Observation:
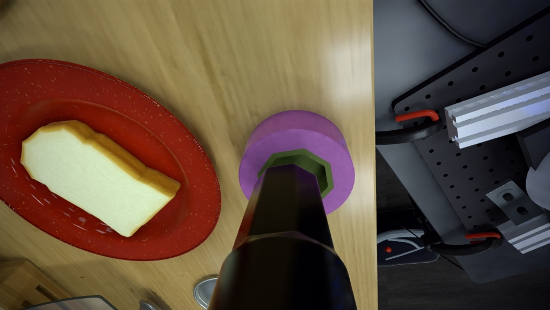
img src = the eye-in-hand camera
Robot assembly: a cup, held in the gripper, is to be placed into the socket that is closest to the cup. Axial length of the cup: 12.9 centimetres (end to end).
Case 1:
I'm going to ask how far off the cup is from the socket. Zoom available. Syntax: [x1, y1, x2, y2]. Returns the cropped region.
[130, 60, 380, 310]
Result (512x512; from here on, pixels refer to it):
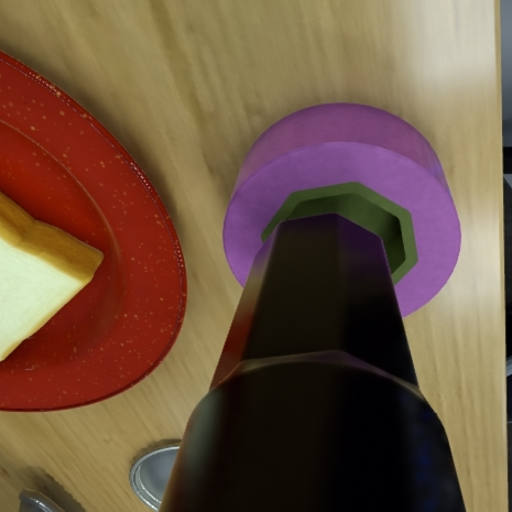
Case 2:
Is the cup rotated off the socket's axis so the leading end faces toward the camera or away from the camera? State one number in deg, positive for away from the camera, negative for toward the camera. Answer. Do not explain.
0
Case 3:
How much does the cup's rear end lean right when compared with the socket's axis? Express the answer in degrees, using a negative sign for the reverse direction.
0
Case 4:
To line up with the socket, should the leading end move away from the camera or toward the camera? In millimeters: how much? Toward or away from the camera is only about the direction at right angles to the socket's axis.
7 mm away
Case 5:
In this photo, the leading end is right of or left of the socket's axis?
Left
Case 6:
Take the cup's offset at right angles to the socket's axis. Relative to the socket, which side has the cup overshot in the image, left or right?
Left
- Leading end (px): [322, 266]
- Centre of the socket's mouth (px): [339, 248]
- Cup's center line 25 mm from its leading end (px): [320, 312]
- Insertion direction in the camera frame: [0.07, -0.54, 0.84]
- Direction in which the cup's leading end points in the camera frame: [0.07, -0.54, 0.84]
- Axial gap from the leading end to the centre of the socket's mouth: 21 mm
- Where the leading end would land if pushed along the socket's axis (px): [323, 234]
